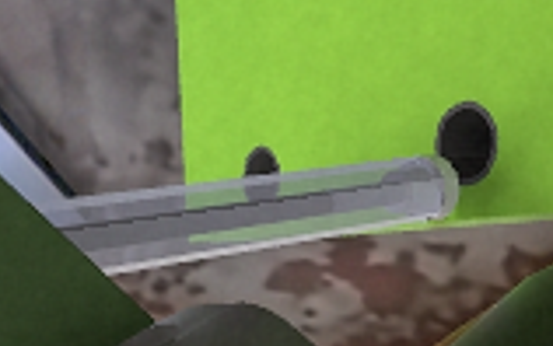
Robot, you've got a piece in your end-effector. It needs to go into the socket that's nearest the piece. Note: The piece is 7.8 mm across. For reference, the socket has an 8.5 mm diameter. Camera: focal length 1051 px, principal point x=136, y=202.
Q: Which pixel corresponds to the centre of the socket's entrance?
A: x=465, y=143
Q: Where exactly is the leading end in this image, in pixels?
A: x=436, y=186
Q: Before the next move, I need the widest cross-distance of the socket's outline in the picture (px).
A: 72 px
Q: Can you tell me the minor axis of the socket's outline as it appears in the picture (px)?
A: 52 px
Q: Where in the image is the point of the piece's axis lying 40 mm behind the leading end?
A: x=160, y=227
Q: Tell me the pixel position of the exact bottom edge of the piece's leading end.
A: x=438, y=219
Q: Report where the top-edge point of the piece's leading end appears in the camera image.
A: x=435, y=153
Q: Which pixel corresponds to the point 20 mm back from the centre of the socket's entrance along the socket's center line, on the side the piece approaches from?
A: x=333, y=141
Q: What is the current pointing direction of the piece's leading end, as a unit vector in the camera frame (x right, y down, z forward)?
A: [0.83, -0.11, 0.55]
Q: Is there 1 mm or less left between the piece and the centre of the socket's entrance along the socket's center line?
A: no
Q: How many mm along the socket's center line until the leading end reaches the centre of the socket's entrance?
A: 4.9 mm
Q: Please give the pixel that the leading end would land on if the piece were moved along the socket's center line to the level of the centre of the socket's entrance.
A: x=467, y=186
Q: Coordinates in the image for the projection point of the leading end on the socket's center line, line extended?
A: x=434, y=143
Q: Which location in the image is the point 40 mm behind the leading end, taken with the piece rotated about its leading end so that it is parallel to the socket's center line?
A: x=138, y=188
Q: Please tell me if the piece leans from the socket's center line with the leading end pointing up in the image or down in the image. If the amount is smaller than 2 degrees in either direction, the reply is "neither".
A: up
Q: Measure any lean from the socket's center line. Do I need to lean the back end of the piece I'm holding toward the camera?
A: No.
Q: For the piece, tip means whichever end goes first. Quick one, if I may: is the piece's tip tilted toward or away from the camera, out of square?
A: Away
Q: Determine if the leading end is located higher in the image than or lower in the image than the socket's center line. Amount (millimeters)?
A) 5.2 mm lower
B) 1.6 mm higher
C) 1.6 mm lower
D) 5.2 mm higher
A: A
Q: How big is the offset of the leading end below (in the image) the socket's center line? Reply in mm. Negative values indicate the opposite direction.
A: 5.2
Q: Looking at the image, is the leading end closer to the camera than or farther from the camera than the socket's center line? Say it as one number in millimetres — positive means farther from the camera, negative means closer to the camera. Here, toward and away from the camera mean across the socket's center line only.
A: -0.4
